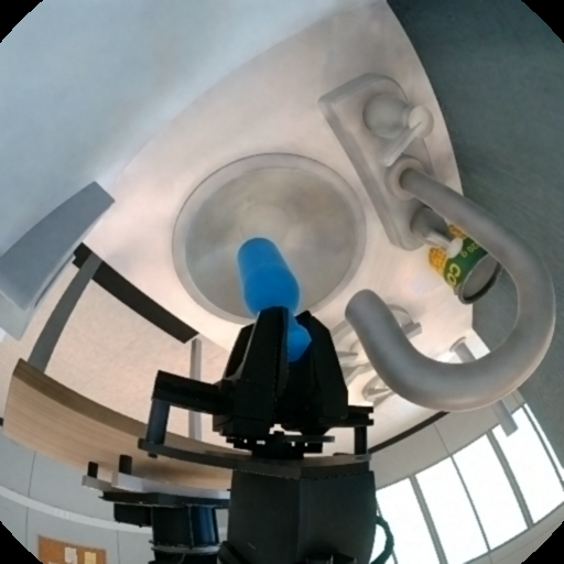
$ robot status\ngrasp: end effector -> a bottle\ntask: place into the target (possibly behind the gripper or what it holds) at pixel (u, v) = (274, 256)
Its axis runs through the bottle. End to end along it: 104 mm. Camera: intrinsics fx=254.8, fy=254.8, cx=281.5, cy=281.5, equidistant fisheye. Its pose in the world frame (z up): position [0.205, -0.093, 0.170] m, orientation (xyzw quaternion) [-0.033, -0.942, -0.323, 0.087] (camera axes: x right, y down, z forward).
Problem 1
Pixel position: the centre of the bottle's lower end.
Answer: [258, 257]
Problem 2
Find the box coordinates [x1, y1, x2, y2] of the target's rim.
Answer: [184, 169, 356, 319]
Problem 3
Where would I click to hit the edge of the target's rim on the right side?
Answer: [357, 236]
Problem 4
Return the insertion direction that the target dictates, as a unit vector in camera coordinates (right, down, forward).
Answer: [-0.18, -0.60, 0.78]
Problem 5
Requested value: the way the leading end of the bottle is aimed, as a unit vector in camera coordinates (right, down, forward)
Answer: [-0.21, -0.44, 0.87]
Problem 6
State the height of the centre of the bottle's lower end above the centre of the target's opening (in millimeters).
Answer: 3.8
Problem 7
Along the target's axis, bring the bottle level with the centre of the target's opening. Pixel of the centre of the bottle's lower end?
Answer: [257, 254]
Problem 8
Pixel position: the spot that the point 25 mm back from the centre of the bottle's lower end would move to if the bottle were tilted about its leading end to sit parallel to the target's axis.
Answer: [262, 276]
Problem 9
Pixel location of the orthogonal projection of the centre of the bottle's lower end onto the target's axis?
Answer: [275, 259]
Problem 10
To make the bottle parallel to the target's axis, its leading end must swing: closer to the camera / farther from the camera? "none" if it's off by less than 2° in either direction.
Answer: closer
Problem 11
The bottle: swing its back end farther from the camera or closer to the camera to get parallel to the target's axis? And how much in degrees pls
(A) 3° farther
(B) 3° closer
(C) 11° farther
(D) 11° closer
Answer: C
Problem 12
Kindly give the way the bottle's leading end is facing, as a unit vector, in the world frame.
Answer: [0.03, 0.19, -0.98]
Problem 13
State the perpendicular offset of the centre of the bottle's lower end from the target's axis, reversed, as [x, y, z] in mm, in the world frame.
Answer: [-13.3, 3.6, 0.0]
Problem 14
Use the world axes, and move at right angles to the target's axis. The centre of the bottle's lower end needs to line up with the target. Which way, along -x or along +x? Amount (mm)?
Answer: 13.3 mm -x
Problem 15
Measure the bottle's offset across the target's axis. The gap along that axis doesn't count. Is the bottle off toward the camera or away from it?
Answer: toward
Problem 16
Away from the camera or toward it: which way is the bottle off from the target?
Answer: toward
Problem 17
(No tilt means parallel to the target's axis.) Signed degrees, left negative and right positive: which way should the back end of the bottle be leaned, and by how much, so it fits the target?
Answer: -4°
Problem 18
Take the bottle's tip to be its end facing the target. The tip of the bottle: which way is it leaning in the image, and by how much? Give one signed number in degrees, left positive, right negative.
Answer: 4°
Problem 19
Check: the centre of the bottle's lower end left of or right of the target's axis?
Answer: left
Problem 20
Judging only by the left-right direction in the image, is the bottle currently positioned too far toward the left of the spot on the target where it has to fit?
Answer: Yes
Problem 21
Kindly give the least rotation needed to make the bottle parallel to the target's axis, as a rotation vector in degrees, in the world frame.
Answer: [-11, 2, 0]
